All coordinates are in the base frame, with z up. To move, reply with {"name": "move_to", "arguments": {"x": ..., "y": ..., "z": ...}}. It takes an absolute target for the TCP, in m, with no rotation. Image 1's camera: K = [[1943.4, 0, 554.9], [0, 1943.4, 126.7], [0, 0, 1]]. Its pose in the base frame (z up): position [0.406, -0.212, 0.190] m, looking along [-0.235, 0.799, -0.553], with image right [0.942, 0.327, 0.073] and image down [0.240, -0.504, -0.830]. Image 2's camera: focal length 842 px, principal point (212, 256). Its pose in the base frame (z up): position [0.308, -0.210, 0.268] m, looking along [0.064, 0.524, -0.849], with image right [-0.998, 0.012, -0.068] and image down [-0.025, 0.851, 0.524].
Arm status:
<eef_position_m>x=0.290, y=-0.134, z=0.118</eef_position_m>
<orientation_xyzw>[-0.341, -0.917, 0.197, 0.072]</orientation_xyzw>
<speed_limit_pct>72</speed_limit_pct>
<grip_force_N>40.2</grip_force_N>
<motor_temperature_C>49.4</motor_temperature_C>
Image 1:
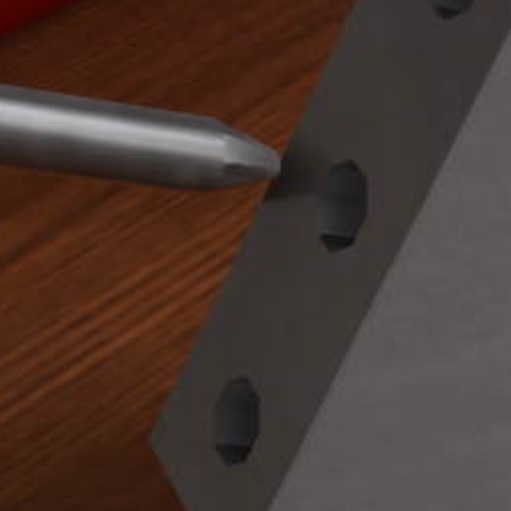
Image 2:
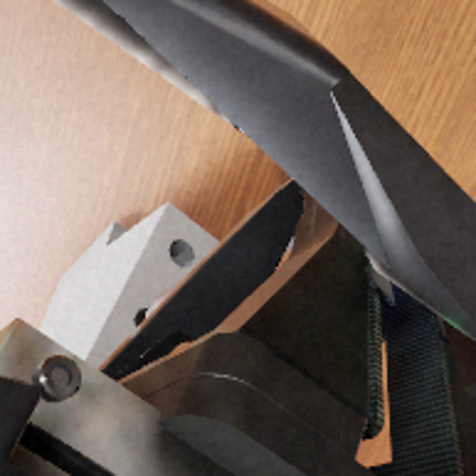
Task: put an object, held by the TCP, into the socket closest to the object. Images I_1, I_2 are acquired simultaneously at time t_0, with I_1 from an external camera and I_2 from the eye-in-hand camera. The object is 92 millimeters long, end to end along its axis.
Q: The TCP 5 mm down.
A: {"name": "move_to", "arguments": {"x": 0.290, "y": -0.134, "z": 0.113}}
